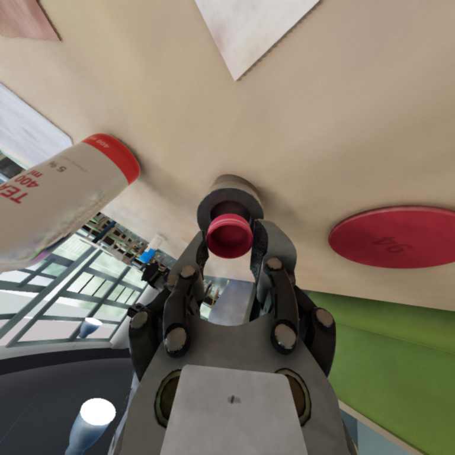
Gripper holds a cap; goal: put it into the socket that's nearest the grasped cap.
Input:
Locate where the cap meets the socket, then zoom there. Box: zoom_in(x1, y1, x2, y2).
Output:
zoom_in(180, 170, 280, 270)
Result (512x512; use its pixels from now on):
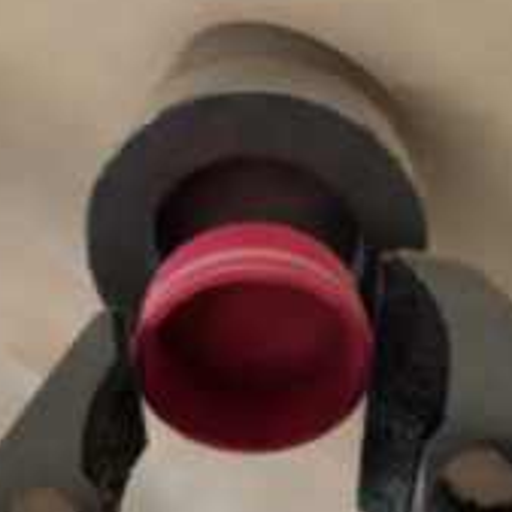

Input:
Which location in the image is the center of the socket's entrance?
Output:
(253,258)

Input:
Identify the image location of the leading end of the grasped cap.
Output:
(252,310)

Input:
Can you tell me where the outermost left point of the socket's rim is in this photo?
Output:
(144,247)

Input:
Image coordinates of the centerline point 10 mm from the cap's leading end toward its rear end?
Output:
(252,342)

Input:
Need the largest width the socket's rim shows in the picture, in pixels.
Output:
220

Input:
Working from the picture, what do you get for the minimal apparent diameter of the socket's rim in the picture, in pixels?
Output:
192

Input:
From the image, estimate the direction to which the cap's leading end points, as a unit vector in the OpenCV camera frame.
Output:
[0.00, -0.56, 0.83]

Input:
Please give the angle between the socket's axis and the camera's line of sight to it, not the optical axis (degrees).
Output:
29

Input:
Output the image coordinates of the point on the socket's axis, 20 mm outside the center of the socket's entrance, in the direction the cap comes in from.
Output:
(247,315)

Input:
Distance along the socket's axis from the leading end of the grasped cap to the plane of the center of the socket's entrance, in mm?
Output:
6 mm

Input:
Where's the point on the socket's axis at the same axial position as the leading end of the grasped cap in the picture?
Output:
(251,274)

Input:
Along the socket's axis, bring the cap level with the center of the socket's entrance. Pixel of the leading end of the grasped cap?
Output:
(254,292)

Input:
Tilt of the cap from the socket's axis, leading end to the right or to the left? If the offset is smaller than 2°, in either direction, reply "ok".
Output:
Left

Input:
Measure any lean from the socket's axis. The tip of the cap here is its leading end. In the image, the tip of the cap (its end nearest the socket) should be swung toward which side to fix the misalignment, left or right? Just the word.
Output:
right

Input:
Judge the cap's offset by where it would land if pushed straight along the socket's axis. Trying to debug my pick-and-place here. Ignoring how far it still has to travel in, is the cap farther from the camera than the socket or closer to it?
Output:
Farther

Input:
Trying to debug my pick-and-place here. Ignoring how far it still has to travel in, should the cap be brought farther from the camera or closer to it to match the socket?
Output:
Closer

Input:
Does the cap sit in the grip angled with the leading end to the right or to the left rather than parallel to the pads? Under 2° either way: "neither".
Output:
neither

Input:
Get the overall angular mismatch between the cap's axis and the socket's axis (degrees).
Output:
5
